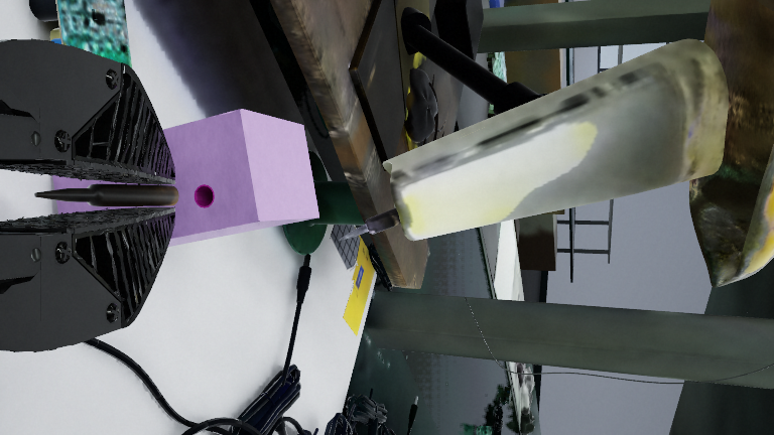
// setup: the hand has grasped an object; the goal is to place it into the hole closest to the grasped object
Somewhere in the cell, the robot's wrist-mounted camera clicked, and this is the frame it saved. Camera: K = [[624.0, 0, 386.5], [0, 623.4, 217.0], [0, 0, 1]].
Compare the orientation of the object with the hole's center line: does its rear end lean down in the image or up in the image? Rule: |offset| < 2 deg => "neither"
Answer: neither
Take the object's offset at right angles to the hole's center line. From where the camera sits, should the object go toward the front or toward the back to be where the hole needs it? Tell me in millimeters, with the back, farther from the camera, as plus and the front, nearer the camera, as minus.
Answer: +2.0 mm
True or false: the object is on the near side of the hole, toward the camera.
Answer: True
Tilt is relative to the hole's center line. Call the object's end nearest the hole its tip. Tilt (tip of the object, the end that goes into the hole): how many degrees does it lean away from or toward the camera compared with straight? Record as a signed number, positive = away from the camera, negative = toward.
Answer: -13°
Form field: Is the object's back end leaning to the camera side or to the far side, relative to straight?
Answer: The back end leans 13° to the far side.
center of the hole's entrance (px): [204, 196]
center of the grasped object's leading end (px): [172, 195]
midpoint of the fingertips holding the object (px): [161, 195]
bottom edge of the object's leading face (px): [172, 205]
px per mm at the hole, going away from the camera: 2.4
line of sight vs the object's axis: 50 deg
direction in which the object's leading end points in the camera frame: [0.52, -0.02, 0.85]
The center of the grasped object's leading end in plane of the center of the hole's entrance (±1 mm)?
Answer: no
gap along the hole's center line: 20.6 mm
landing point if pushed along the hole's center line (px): [209, 196]
